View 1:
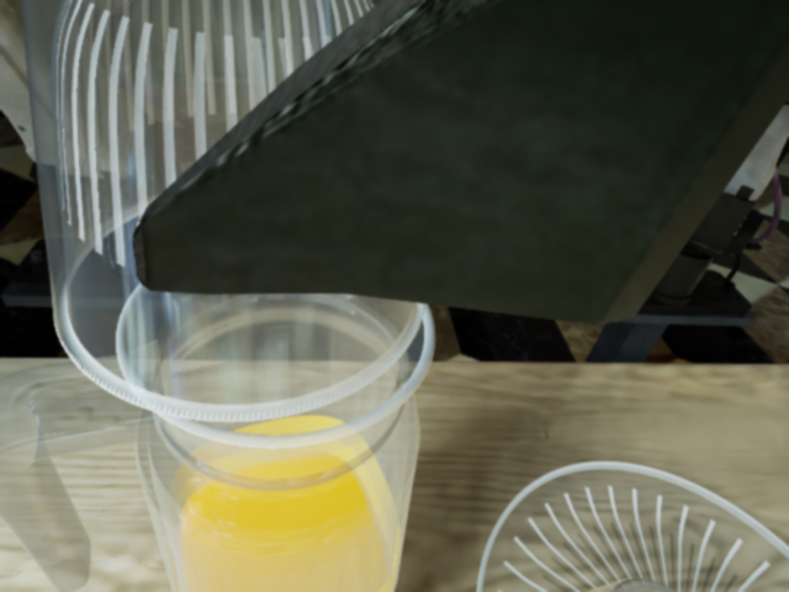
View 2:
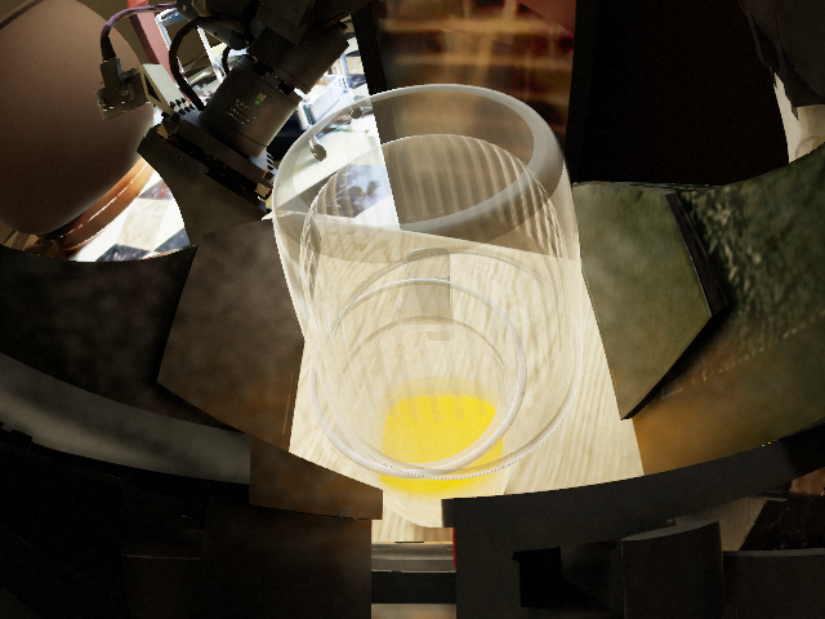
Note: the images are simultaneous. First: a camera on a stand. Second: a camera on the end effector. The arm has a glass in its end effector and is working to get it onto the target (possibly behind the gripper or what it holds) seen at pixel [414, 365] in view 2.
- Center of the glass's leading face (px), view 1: [255, 277]
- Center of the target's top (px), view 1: [285, 312]
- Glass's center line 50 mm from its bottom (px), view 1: [242, 78]
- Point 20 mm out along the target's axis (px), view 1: [286, 245]
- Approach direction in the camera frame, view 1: [-0.14, 0.76, 0.63]
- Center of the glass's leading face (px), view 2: [449, 348]
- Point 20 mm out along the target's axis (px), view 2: [405, 336]
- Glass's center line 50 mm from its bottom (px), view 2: [430, 243]
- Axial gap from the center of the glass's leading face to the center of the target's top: 3 mm
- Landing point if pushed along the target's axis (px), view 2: [450, 351]
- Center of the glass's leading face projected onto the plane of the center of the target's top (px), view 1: [255, 285]
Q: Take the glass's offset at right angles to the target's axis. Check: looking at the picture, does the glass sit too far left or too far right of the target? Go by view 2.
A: Too far right
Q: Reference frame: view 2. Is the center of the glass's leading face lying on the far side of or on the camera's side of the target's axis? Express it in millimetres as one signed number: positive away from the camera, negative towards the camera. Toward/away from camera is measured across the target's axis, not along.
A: 2
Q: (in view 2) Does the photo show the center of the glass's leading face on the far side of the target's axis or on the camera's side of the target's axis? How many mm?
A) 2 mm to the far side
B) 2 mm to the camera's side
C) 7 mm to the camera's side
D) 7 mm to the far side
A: A
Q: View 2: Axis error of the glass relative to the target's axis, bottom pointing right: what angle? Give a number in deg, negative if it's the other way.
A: 1
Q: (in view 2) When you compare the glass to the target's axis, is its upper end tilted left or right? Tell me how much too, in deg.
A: Left, 1 degree
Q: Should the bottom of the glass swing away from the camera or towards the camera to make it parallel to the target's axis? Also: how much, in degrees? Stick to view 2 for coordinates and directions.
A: Away, 1 degree
